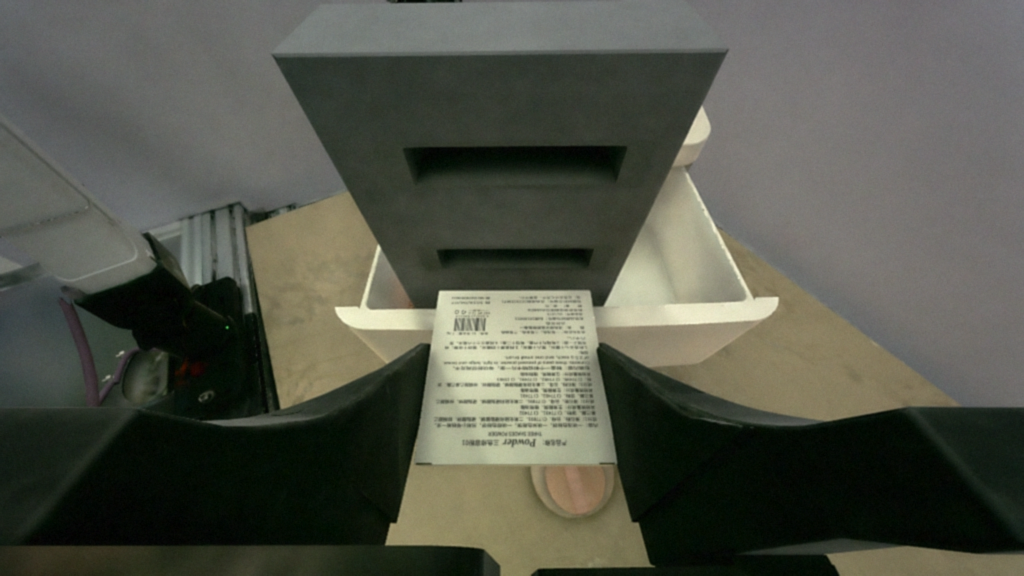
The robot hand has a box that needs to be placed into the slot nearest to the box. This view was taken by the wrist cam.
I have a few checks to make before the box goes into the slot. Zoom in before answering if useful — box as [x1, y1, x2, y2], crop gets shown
[380, 160, 680, 460]
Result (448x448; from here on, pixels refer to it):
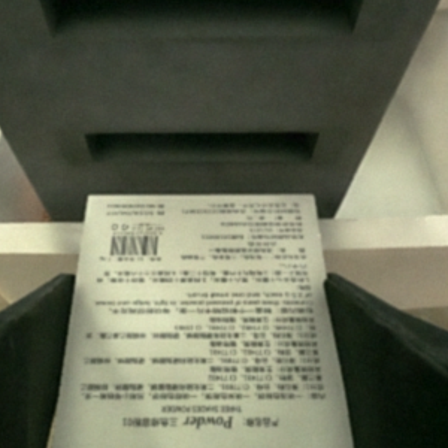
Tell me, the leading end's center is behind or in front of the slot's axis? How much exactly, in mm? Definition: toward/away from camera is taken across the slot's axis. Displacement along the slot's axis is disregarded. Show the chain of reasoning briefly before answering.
Leading end at (200, 205), slot at (201, 147)
Gap along the axis ≈ 14.3 mm
Pushed straight in, it lands at (200, 172)
Its miss has a component of 24.6 px away from the viewer
Scale that way ≈ 1.67 px/mm
Offset = 24.6 / 1.67 = 14.7 mm
So: 14.7 mm behind
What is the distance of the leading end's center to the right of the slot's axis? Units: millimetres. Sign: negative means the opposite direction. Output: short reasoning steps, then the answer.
Leading end at (200, 205), slot at (201, 147)
Gap along the axis ≈ 14.3 mm
Pushed straight in, it lands at (200, 172)
Its miss has a component of 1.0 px to the left
Scale that way ≈ 2.79 px/mm
Offset = 1.0 / 2.79 = 0.4 mm
So: -0.4
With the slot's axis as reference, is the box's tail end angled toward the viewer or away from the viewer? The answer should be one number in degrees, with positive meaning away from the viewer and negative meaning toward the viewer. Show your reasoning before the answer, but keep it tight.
If it were straight, the box would be seen about 59° from end-on
It's seen about 60° from end-on
Its tail end leans 60 - 59 = 1° away from the viewer, so its leading end points toward the viewer
So: 1
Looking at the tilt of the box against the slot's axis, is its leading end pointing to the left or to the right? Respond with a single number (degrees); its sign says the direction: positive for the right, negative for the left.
0
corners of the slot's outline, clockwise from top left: (83, 133), (320, 131), (310, 161), (93, 162)
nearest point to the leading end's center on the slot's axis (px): (201, 182)
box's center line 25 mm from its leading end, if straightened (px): (201, 270)
